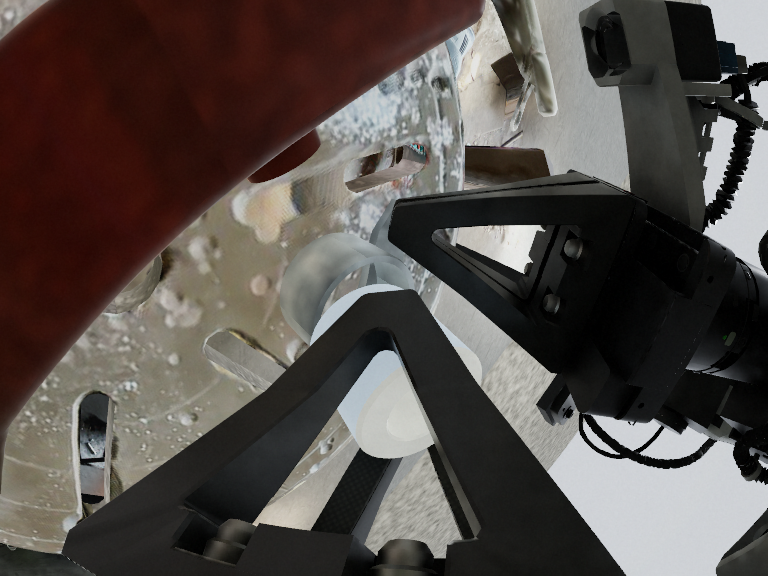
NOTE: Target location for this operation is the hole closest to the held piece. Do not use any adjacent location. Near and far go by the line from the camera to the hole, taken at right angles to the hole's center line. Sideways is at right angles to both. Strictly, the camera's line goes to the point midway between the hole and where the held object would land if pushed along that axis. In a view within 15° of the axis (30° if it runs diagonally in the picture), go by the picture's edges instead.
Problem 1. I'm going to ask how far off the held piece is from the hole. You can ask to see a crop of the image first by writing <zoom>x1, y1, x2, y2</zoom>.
<zoom>220, 230, 470, 480</zoom>
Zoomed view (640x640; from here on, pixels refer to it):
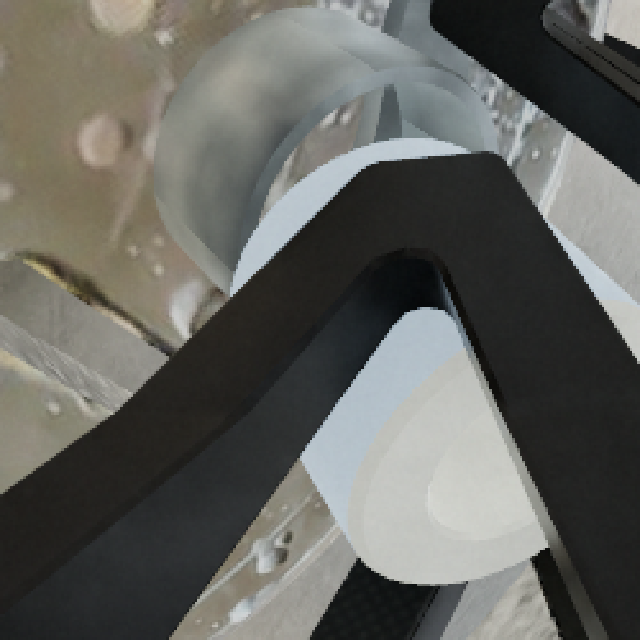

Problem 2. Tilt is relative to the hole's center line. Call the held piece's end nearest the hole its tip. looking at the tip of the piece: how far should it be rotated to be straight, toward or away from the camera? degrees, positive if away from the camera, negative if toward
-5.8°

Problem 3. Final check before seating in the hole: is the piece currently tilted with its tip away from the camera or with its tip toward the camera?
It is tilted with its tip 5.8° away from the camera.

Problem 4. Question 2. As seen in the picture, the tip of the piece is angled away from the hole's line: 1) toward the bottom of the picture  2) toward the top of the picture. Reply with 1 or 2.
2

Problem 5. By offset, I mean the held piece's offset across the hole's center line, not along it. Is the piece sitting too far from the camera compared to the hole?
No

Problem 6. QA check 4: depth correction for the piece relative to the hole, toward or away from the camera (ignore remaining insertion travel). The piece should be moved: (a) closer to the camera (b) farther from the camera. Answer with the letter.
b

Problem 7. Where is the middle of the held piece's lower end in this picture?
[371, 270]

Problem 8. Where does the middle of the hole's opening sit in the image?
[378, 216]

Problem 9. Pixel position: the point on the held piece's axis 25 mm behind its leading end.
[486, 412]

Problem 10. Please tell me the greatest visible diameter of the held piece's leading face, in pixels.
307 px

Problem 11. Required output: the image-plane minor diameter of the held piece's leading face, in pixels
222 px

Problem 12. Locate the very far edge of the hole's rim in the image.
[446, 272]

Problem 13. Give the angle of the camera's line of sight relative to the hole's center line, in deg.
47.3°

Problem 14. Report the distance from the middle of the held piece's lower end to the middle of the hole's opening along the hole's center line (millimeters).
10 mm

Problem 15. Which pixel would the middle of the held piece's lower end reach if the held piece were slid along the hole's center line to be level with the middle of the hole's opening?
[324, 231]

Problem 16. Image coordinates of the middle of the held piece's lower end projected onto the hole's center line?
[427, 253]

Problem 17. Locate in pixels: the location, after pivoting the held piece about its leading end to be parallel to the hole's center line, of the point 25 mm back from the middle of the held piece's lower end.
[523, 391]

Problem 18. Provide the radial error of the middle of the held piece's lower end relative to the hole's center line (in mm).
8 mm

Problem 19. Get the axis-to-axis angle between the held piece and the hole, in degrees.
10.3°
